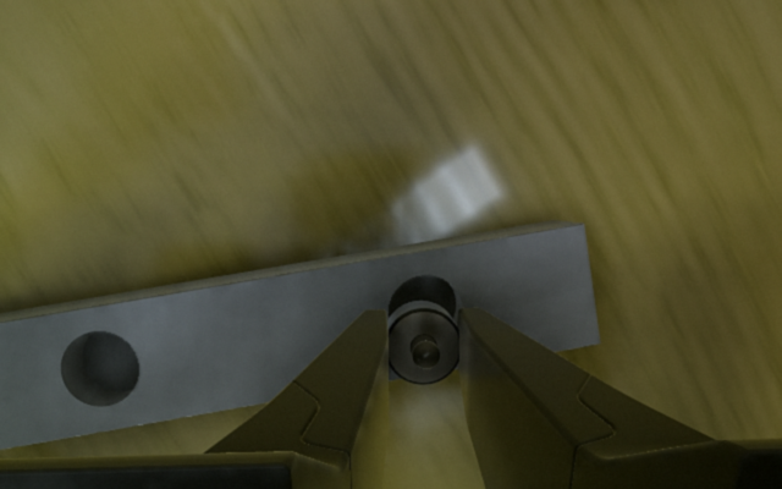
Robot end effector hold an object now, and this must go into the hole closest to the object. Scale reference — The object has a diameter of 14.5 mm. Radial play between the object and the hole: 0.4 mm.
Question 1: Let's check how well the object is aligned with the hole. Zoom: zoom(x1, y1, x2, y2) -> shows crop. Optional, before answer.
zoom(320, 230, 550, 460)
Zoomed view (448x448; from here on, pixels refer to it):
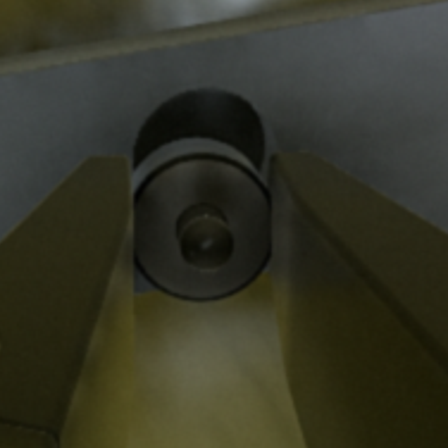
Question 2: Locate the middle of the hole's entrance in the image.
[206, 161]
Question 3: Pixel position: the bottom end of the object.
[195, 206]
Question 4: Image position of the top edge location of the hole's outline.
[206, 88]
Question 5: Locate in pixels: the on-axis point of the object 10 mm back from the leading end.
[203, 233]
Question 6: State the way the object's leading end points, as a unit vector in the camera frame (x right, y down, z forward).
[-0.03, -0.09, 1.00]
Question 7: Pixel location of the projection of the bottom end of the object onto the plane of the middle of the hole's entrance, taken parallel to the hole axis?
[192, 201]
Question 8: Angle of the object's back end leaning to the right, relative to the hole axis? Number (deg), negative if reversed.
-1
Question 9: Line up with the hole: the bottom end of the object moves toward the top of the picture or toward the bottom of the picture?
Up
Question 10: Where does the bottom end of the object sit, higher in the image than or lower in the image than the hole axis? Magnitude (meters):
0.0041 m lower
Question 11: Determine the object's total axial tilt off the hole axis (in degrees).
2
